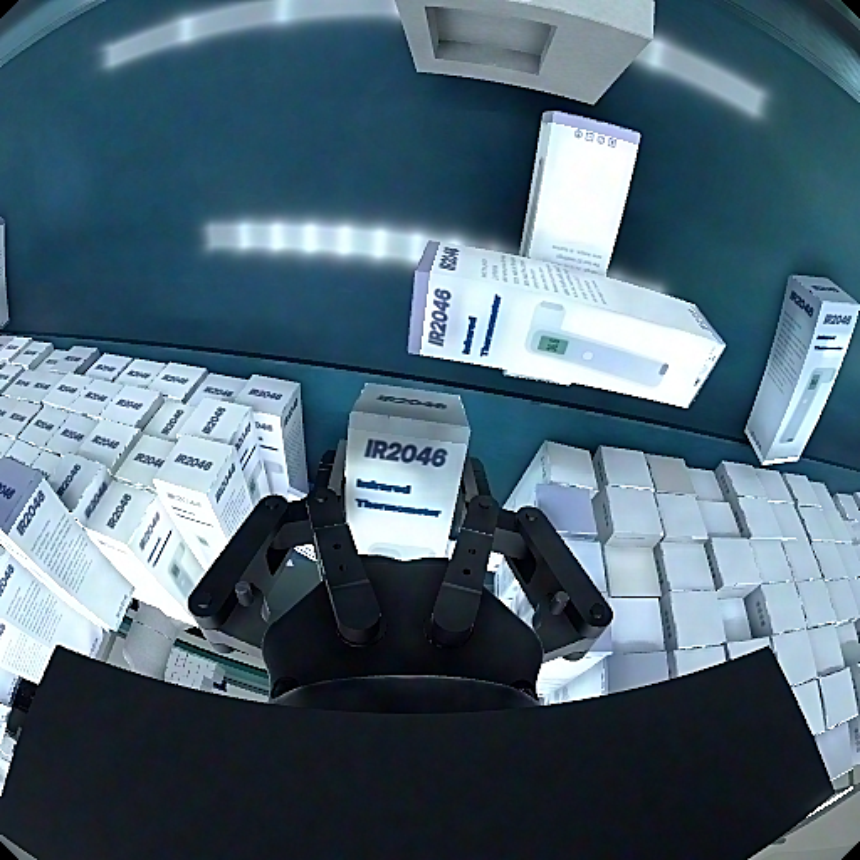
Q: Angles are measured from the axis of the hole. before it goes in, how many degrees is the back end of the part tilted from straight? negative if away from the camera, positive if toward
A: +4°
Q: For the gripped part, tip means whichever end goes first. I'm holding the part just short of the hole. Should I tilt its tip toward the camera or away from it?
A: Toward the camera.
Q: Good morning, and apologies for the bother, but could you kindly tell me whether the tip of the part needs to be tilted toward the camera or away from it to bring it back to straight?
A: Toward
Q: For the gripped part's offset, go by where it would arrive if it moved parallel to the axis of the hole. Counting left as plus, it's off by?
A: 5.7 mm
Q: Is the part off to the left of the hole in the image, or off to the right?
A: It's off to the left.
